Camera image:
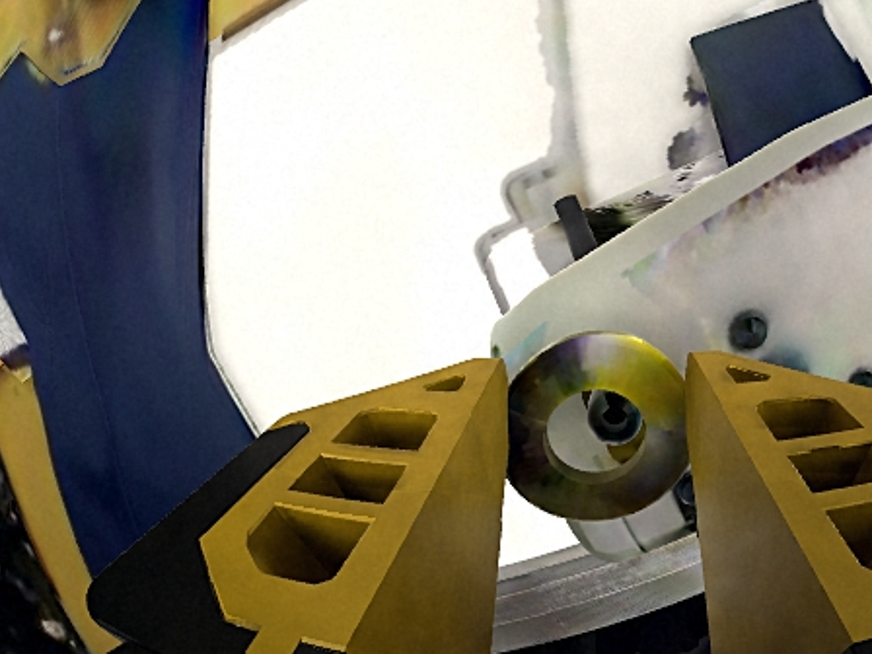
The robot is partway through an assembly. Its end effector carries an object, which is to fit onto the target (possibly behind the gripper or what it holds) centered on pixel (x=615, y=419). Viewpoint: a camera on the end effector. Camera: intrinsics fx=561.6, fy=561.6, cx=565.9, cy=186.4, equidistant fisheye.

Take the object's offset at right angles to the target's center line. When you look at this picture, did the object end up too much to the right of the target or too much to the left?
left

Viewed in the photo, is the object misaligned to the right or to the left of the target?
Left

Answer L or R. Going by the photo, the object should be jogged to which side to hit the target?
R

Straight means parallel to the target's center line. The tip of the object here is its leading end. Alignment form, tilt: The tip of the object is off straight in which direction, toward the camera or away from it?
The tip is off straight by 5° toward the camera.

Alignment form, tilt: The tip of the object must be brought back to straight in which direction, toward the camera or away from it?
The tip must be brought back 5° away from the camera.

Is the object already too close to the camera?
Yes
